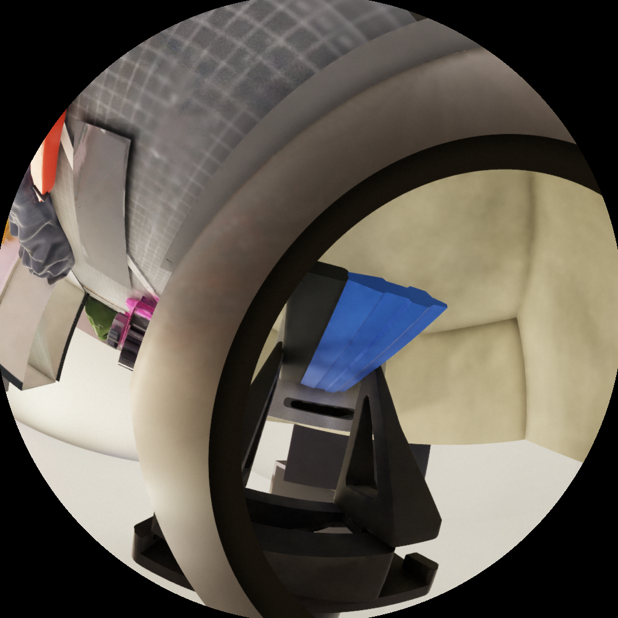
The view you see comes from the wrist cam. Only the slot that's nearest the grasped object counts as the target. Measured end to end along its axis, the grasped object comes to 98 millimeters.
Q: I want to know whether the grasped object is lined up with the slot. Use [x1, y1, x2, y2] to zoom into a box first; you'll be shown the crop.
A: [230, 230, 440, 440]
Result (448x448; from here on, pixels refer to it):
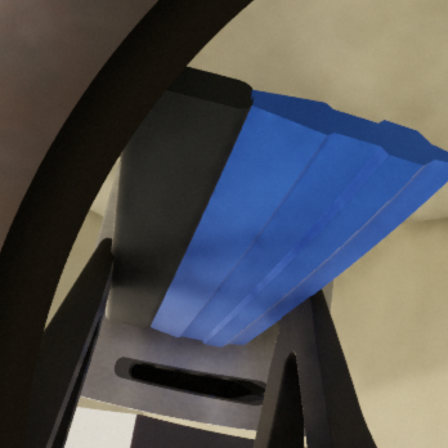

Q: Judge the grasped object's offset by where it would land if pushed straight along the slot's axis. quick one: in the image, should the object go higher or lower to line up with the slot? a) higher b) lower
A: b

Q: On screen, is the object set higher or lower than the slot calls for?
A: higher

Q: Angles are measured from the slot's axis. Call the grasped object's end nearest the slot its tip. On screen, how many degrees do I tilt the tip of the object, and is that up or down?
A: 8°, up

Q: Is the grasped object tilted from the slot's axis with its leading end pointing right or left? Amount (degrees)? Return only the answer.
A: Left, 5°

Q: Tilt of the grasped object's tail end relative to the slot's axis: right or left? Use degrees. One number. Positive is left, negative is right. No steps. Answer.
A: -5

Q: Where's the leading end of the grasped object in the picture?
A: [176, 329]

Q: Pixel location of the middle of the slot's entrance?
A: [201, 383]

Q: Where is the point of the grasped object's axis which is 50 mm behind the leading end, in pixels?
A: [216, 270]

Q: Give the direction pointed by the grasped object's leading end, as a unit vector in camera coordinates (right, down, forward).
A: [-0.15, 0.54, 0.83]

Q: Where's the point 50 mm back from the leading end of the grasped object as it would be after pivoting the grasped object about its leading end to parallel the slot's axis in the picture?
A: [194, 302]

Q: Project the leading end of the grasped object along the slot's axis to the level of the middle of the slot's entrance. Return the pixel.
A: [175, 329]
